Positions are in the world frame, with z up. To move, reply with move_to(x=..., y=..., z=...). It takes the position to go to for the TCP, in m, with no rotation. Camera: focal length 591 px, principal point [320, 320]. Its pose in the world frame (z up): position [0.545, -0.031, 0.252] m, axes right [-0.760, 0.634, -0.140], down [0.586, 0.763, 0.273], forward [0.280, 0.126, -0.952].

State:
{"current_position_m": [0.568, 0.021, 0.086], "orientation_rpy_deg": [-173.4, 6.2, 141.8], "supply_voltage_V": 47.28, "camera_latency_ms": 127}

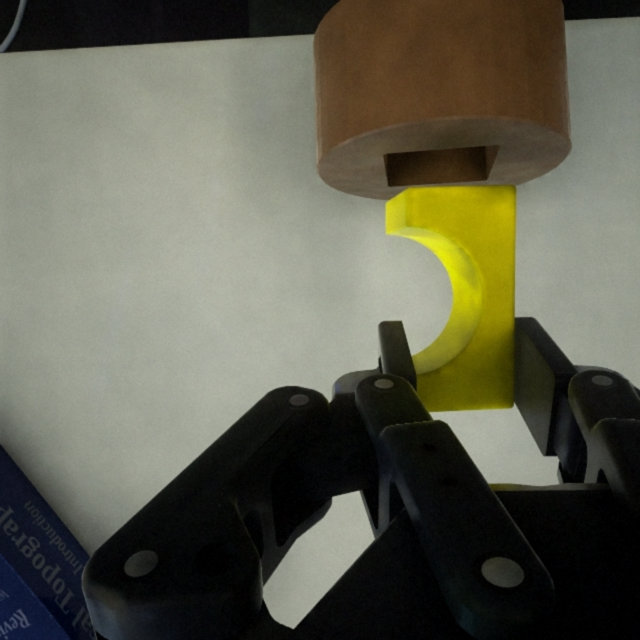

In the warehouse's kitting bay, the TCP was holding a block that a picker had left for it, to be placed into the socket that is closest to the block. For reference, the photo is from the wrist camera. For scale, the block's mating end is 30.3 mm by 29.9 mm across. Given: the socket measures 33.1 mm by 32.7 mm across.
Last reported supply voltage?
47.28 V
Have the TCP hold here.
move_to(x=0.568, y=0.021, z=0.086)
